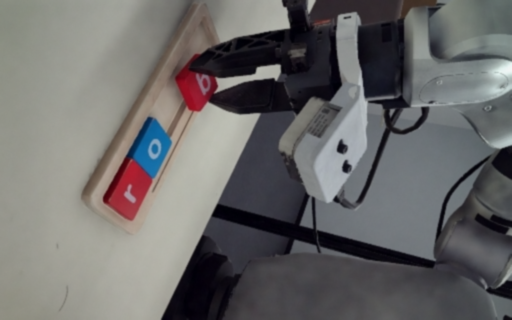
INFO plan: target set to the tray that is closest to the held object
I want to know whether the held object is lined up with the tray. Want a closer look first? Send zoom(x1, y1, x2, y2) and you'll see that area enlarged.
zoom(90, 0, 300, 210)
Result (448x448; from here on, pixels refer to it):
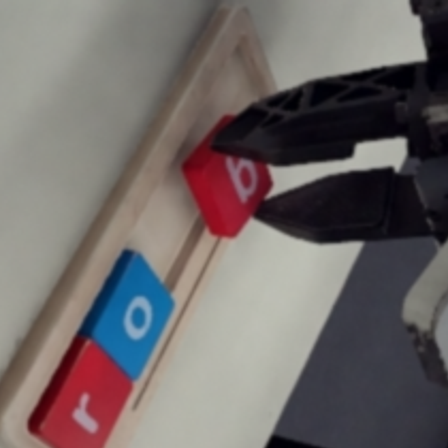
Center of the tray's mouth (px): [206, 163]
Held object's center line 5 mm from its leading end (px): [230, 176]
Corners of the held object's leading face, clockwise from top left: [226, 111], [254, 183], [212, 238], [178, 166]
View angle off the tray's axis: 59°
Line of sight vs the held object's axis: 53°
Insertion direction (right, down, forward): [-0.92, -0.20, 0.33]
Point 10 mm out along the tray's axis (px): [231, 166]
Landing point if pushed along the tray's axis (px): [208, 174]
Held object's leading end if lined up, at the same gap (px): [217, 164]
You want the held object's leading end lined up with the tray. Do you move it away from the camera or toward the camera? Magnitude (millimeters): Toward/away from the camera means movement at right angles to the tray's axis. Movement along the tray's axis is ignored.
Toward, 2.1 mm
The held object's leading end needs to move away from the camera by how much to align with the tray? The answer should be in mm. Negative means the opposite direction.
-2.1
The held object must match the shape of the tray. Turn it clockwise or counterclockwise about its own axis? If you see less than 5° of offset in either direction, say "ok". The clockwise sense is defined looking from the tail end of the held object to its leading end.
Counterclockwise
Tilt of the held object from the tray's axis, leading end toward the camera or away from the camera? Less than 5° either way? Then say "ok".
Away
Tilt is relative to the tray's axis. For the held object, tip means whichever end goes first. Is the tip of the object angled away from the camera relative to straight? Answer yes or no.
yes
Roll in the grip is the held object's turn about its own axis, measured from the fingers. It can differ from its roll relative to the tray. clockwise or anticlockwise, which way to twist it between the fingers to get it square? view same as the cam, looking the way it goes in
anticlockwise
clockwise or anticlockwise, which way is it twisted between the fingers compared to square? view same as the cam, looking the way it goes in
clockwise
